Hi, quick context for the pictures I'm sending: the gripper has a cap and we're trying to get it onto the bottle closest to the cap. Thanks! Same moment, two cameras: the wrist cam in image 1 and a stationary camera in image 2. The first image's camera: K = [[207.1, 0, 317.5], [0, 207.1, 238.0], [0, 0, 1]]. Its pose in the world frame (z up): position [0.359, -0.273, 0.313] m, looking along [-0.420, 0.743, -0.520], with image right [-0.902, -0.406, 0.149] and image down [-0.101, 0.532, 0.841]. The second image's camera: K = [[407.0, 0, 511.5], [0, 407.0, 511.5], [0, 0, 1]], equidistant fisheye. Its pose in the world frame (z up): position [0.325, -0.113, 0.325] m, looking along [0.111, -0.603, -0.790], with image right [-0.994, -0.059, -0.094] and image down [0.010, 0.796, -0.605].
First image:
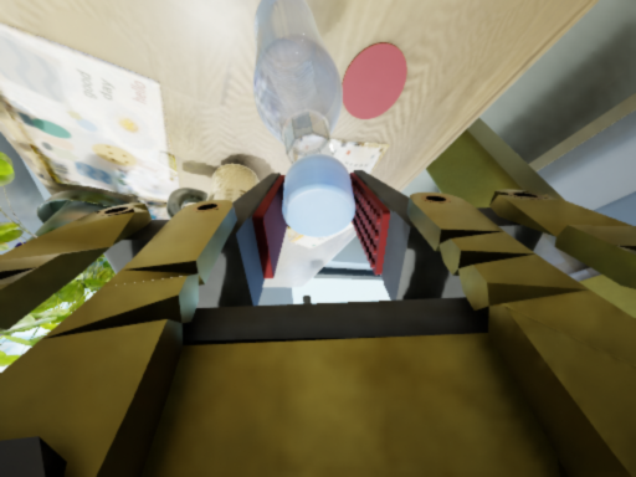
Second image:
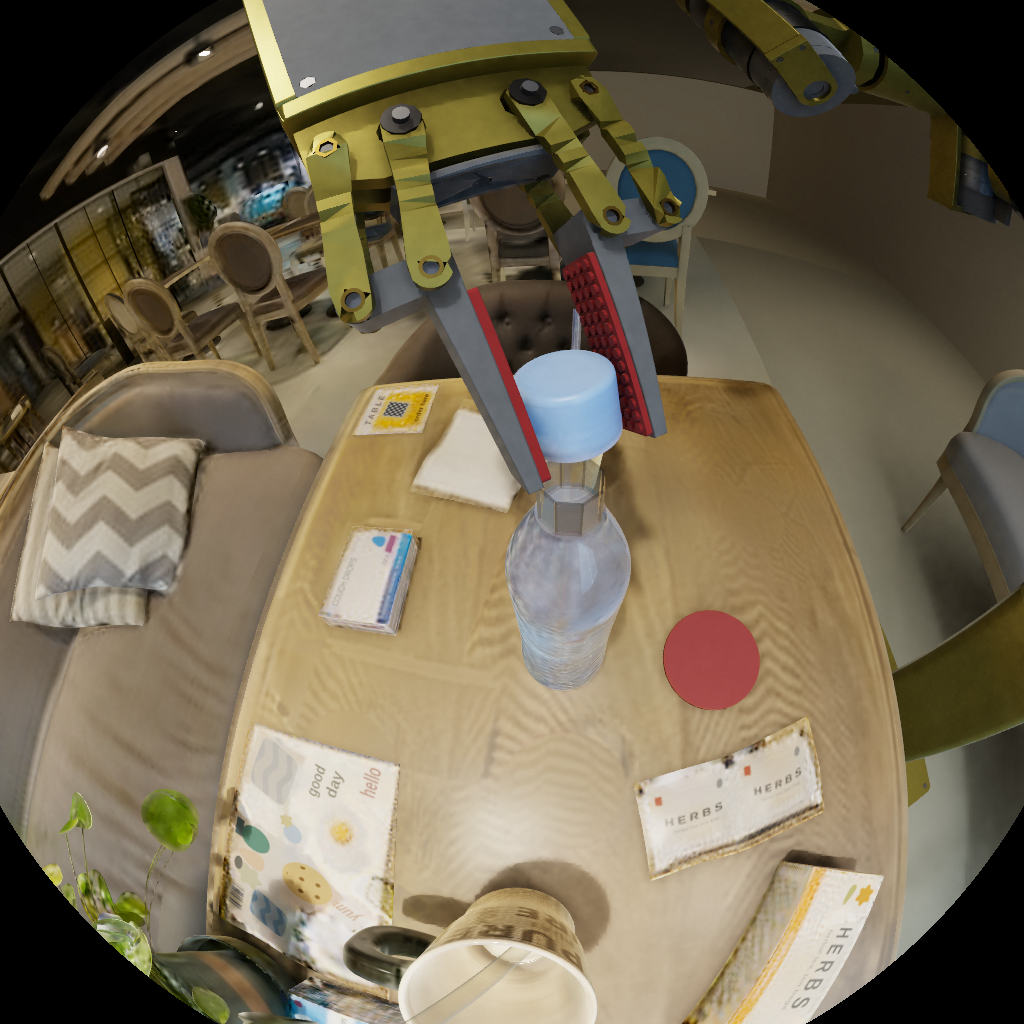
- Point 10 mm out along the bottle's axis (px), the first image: (313, 166)
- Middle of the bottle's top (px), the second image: (571, 478)
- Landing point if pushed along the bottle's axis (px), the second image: (572, 478)
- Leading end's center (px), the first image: (317, 183)
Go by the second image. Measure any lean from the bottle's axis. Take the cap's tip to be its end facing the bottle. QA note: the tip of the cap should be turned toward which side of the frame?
Left
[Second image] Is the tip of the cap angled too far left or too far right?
Too far right
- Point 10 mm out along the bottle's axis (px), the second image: (571, 459)
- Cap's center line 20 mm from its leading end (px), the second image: (562, 378)
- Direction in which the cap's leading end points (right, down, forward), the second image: [0.24, 0.65, 0.72]
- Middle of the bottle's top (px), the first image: (310, 154)
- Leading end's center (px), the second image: (573, 431)
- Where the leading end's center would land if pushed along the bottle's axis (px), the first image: (311, 154)
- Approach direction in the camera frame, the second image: [0.09, 0.61, 0.79]
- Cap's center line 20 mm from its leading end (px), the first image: (319, 211)
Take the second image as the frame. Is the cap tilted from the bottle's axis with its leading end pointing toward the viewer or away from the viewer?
Toward
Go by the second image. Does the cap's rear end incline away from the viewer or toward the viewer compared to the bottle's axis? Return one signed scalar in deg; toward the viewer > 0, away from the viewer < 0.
-4
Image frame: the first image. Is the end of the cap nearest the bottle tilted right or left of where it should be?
right
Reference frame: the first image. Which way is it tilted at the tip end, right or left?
right
